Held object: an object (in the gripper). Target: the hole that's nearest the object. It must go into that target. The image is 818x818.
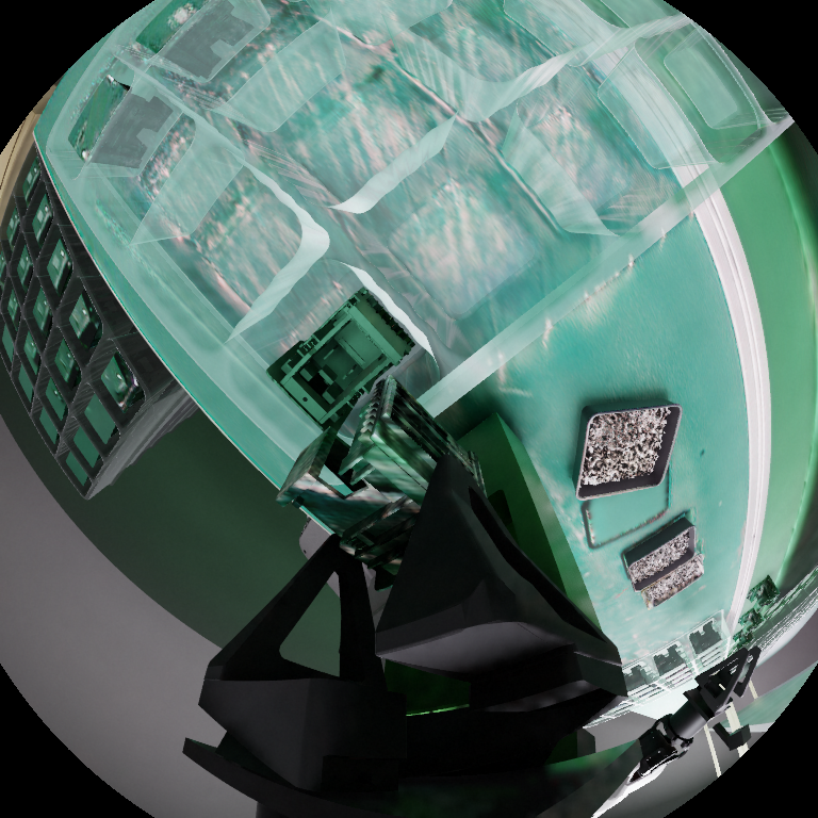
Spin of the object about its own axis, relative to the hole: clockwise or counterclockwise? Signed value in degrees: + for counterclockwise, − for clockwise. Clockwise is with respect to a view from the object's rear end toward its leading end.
-1

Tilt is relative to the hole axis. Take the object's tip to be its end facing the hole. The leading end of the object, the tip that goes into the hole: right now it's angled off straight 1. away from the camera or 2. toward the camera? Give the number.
1

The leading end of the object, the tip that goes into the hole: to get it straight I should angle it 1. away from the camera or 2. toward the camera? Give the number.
2

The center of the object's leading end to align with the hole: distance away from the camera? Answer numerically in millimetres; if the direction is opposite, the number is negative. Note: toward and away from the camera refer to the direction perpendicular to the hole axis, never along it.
-0.6

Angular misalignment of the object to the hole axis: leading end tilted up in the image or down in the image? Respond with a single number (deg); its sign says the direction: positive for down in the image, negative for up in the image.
-1

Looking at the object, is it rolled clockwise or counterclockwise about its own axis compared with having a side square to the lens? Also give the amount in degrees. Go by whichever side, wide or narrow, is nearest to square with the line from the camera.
Clockwise, 33°
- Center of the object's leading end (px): (429, 523)
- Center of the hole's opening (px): (457, 560)
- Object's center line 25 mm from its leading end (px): (389, 490)
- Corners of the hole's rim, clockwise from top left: (410, 544), (502, 487), (528, 580), (405, 634)
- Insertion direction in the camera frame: [0.68, 0.68, 0.27]
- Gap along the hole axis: 25.0 mm
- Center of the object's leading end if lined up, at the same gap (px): (422, 533)
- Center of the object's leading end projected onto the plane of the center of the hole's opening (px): (464, 551)
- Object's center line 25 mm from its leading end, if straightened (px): (389, 489)
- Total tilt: 2°
